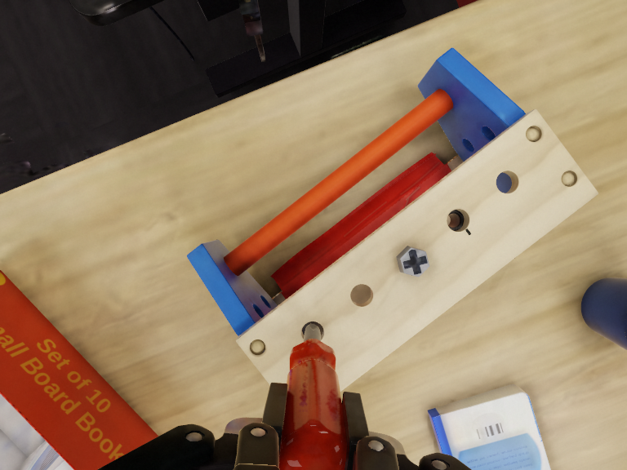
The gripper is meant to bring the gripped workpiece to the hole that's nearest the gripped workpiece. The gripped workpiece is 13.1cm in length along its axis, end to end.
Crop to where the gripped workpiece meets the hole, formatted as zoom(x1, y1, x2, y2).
zoom(260, 280, 360, 380)
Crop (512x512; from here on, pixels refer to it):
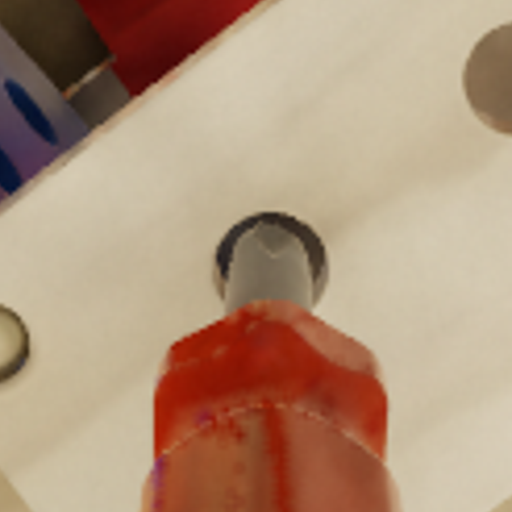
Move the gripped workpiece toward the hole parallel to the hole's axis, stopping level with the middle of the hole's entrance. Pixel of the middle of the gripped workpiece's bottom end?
(267, 232)
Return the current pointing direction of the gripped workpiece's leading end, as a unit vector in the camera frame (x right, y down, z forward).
[-0.01, -0.13, 0.99]
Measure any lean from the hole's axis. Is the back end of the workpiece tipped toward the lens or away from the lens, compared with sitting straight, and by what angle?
Away from the lens, 4.9°
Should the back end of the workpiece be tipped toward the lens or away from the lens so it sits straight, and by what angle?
Toward the lens, 4.9°
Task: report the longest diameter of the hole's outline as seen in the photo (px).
114 px
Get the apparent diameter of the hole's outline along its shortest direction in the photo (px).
112 px
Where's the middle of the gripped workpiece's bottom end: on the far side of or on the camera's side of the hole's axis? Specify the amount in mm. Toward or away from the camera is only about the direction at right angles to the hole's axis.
camera's side, 4.8 mm
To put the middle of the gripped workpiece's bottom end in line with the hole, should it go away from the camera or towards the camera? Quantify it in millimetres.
away, 4.8 mm
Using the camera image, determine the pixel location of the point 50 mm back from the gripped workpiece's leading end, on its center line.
(269, 403)
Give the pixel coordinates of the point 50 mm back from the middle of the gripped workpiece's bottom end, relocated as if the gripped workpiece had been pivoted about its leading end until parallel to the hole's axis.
(271, 363)
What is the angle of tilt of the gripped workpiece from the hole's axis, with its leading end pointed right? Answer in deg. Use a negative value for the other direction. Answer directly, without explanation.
0.4
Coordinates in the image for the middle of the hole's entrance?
(271, 269)
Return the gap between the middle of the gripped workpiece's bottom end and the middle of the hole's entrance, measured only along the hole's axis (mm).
2.4 mm
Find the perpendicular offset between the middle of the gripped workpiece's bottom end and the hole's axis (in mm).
4.9 mm
